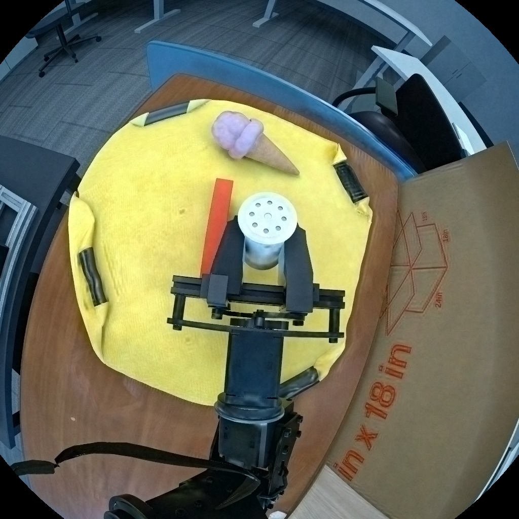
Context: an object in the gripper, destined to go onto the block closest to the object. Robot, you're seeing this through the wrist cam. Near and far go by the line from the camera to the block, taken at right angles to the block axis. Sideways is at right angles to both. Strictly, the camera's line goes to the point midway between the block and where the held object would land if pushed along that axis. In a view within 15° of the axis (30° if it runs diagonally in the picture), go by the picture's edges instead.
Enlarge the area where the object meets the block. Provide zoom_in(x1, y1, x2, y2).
zoom_in(140, 170, 370, 400)
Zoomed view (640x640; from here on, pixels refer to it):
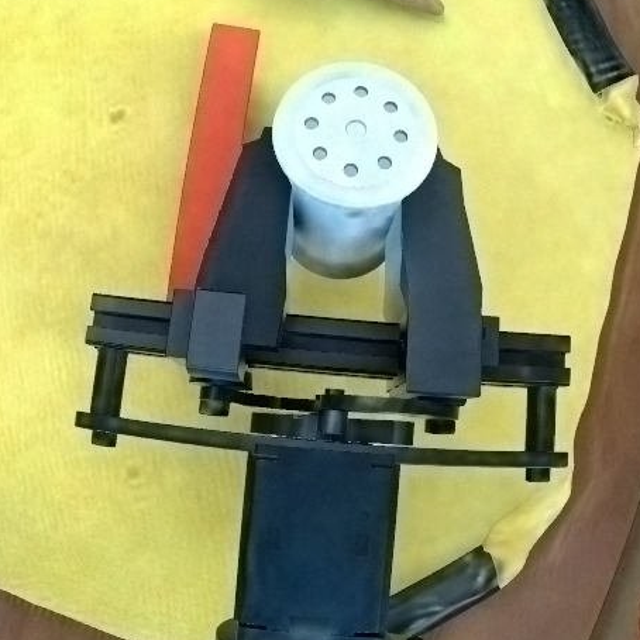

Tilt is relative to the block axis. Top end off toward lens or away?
away

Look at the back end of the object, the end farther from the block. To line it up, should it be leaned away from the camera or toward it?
Toward it

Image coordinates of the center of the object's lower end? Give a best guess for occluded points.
(340, 222)

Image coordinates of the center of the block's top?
(211, 174)

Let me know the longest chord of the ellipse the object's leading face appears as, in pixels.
119 px

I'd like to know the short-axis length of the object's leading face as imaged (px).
112 px

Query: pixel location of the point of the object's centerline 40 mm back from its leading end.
(352, 152)

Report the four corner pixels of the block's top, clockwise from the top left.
(212, 21), (261, 29), (216, 353), (159, 346)

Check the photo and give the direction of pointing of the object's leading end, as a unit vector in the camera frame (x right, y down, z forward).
[-0.05, 0.29, 0.96]

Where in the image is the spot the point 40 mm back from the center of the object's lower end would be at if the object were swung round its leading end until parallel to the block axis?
(390, 178)

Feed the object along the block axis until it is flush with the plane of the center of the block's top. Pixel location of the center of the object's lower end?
(337, 224)
